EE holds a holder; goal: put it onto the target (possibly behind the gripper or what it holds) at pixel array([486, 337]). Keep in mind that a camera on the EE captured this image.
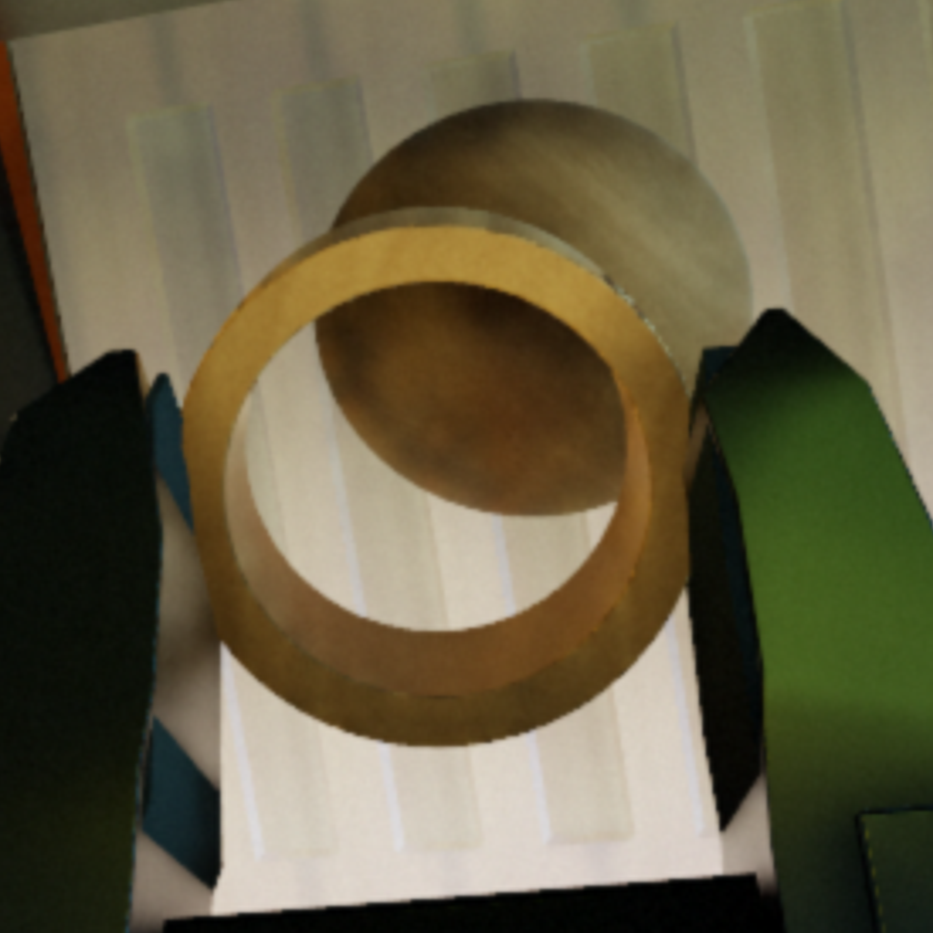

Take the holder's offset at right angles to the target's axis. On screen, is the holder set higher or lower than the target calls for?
lower

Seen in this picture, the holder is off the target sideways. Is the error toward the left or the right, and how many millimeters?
Toward the left, 3.4 mm

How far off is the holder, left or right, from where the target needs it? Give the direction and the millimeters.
3.4 mm left

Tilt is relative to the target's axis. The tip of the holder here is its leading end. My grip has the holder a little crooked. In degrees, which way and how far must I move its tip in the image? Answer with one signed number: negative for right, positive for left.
-13°
